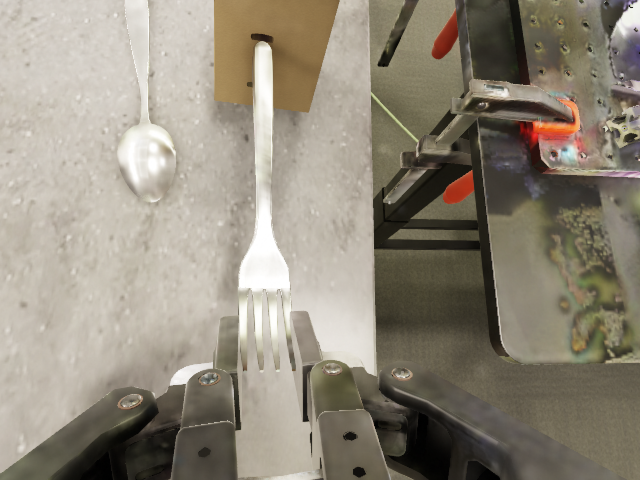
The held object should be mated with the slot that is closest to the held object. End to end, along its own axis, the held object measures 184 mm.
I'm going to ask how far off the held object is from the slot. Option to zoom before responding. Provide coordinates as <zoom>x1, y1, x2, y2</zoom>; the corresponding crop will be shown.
<zoom>220, 20, 320, 120</zoom>
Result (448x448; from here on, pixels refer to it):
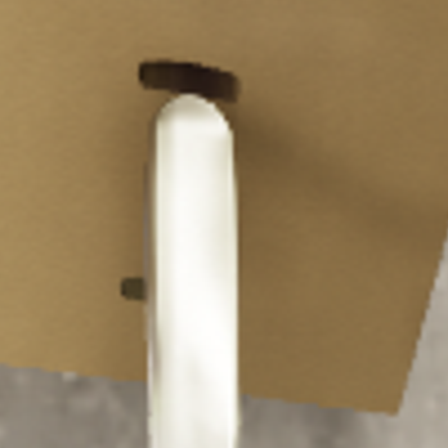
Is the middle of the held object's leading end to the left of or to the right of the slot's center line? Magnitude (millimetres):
right, 0.2 mm
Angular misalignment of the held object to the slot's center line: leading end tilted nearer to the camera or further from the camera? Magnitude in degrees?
further, 0.5°
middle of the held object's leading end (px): [191, 102]
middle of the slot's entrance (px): [190, 79]
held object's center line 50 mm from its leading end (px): [194, 391]
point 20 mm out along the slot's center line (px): [187, 188]
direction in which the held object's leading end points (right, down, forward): [-0.07, -0.89, 0.46]
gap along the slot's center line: 2.4 mm
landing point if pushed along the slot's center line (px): [191, 90]
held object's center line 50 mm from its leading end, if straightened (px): [185, 393]
